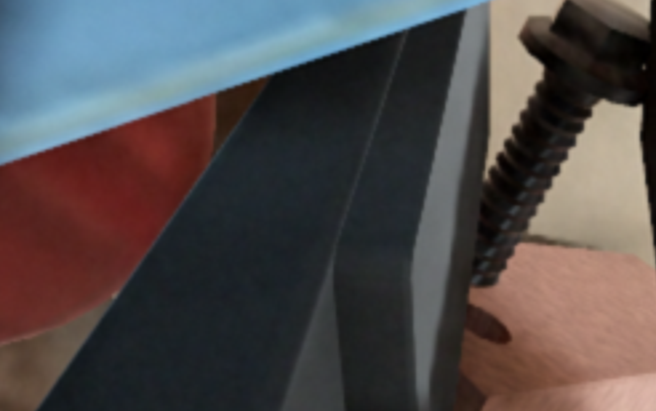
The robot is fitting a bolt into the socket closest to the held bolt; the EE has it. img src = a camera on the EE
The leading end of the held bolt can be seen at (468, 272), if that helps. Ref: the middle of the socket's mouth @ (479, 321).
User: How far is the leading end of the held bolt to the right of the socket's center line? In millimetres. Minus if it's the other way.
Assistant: -3.0
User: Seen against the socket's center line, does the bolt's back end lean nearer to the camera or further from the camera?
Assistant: nearer
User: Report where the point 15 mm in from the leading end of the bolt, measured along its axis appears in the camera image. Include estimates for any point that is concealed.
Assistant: (543, 135)
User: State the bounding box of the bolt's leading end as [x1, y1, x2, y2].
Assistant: [439, 251, 496, 293]
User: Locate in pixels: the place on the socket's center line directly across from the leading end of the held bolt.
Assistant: (494, 294)
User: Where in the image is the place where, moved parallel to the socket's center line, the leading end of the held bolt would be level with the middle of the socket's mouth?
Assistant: (454, 298)
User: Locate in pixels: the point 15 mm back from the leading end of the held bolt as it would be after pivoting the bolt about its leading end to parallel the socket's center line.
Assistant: (546, 126)
